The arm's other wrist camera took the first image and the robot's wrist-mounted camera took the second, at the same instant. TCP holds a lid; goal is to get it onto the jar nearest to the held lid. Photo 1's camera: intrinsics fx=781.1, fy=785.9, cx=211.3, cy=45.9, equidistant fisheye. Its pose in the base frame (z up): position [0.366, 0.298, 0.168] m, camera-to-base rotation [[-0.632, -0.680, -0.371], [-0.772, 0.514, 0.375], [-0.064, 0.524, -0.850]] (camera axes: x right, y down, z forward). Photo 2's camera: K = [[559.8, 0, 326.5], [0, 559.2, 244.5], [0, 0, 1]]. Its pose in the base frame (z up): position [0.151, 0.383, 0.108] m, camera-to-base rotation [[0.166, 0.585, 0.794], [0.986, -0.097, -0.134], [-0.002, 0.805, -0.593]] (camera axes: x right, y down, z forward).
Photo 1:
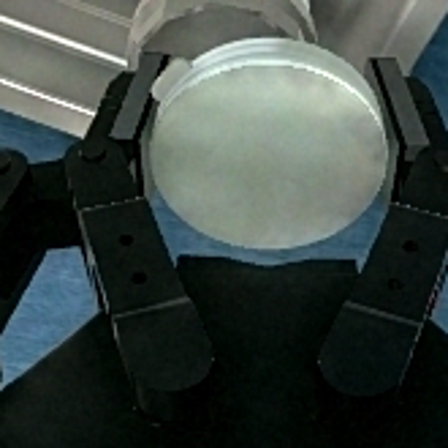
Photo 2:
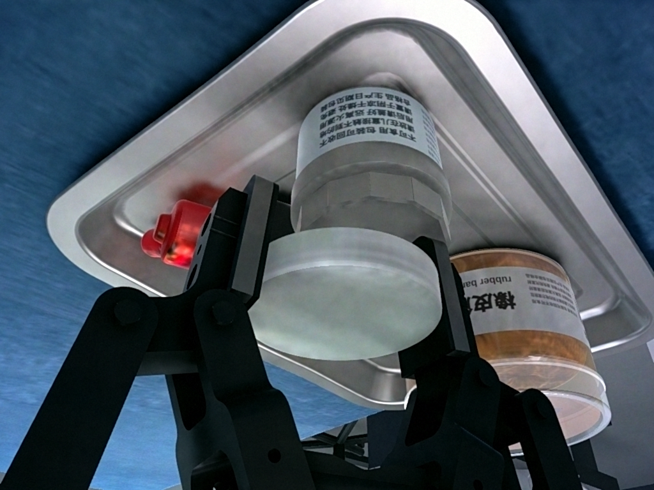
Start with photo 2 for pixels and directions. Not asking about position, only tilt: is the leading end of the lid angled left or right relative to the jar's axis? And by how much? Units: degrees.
0°

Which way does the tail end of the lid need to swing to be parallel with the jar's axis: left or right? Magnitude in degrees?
0°
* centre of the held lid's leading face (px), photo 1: (268, 136)
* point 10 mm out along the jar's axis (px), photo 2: (374, 275)
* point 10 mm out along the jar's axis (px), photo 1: (216, 109)
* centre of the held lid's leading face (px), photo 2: (339, 284)
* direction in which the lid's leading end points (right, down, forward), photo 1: [0.07, -0.50, 0.86]
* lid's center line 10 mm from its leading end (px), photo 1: (268, 164)
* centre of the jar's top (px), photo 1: (218, 85)
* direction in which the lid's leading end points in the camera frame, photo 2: [0.01, -0.82, 0.58]
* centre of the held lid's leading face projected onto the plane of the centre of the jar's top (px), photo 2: (339, 232)

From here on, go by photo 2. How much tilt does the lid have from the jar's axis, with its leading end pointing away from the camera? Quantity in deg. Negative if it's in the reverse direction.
-1

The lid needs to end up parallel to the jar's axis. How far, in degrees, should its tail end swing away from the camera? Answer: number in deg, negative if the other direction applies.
-1

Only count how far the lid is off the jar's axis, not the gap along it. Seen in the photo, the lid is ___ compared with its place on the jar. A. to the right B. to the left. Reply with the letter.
B

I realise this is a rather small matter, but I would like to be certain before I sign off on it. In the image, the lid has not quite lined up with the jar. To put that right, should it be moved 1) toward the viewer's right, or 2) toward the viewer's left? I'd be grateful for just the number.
1

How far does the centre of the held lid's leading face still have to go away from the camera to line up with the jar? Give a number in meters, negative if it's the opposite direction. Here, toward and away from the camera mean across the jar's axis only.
0.0080

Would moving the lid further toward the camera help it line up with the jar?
No
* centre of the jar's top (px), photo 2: (372, 247)
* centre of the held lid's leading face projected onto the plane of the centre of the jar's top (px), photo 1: (269, 91)
